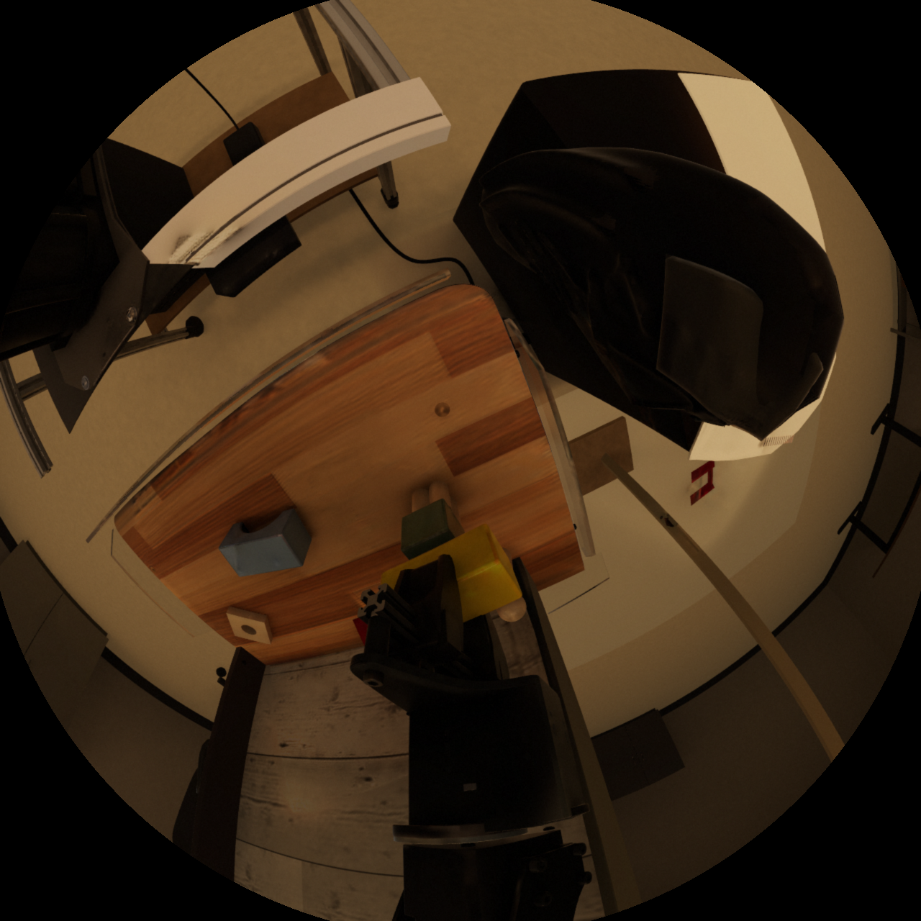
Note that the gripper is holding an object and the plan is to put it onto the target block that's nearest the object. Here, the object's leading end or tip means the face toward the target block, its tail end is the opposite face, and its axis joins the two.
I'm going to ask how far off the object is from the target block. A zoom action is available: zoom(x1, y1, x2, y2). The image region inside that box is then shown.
zoom(350, 490, 530, 670)
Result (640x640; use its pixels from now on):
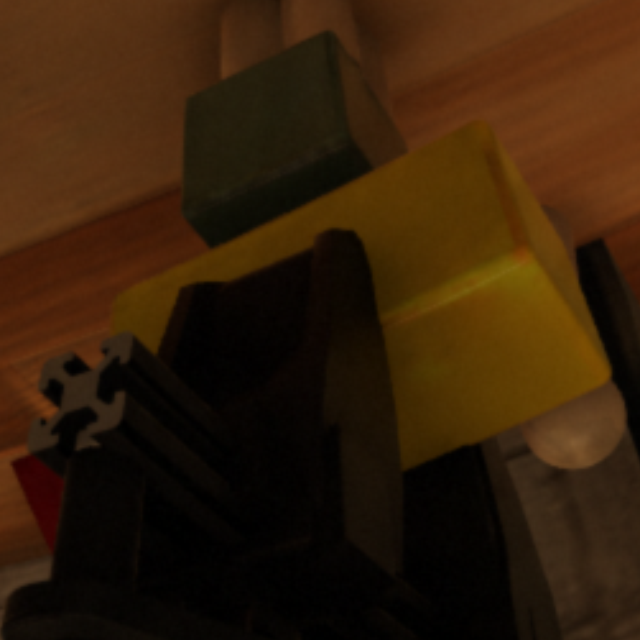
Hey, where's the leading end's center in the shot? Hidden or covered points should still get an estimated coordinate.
(337, 271)
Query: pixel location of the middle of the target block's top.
(309, 239)
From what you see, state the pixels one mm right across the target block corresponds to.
6.7
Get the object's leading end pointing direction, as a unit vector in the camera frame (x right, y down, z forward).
[-0.13, -0.41, 0.90]
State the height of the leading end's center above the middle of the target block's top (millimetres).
7.6 mm
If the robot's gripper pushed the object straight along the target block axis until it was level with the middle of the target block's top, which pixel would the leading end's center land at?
(333, 236)
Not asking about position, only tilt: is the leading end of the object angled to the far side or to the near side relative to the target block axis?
far side
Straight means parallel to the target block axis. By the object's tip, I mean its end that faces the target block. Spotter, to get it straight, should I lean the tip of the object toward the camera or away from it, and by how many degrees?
Toward the camera, 3°
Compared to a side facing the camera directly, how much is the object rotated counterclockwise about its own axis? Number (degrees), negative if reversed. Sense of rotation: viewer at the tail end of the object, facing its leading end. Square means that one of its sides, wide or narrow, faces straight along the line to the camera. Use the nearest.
23
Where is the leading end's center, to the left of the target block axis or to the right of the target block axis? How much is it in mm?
right, 3.6 mm
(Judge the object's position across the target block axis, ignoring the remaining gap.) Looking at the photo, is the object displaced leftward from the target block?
No
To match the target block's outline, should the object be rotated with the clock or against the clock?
with
